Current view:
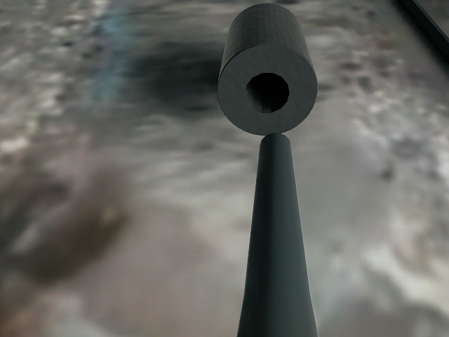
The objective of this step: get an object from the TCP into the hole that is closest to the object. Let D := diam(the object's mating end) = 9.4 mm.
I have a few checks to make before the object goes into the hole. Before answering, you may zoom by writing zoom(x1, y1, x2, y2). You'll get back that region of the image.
zoom(130, 40, 350, 260)
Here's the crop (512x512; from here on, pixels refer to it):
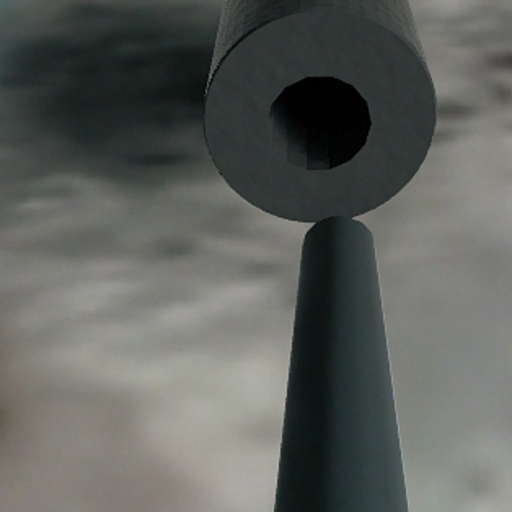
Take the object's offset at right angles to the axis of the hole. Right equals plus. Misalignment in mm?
1.5 mm
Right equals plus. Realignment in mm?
-1.5 mm
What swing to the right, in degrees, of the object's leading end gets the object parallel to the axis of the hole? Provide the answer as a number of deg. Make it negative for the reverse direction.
-2
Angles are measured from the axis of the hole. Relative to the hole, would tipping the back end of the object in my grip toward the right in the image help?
Yes
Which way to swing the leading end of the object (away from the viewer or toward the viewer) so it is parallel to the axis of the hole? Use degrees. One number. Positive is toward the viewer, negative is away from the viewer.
-4
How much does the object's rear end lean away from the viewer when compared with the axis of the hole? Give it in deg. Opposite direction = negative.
4
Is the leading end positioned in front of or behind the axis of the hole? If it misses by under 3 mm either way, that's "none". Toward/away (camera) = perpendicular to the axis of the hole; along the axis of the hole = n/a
none
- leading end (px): (338, 245)
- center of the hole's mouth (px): (318, 124)
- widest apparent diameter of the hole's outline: 104 px
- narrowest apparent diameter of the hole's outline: 93 px
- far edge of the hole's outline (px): (321, 170)
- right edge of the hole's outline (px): (371, 120)
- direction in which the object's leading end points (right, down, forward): [0.09, -0.64, 0.76]
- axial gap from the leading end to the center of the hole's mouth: 28.4 mm
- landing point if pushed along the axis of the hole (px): (330, 127)
